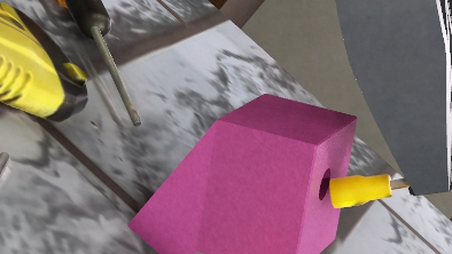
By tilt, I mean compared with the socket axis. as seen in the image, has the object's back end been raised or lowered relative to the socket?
it's been raised.
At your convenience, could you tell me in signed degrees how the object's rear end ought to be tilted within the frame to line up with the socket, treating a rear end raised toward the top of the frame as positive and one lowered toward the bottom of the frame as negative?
-23°
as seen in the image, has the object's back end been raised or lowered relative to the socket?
it's been raised.
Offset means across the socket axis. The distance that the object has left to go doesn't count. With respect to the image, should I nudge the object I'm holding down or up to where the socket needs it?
up
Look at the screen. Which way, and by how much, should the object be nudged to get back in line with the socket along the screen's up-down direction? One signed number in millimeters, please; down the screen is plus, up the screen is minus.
-2 mm
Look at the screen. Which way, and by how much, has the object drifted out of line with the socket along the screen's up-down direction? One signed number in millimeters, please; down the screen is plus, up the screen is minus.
+2 mm
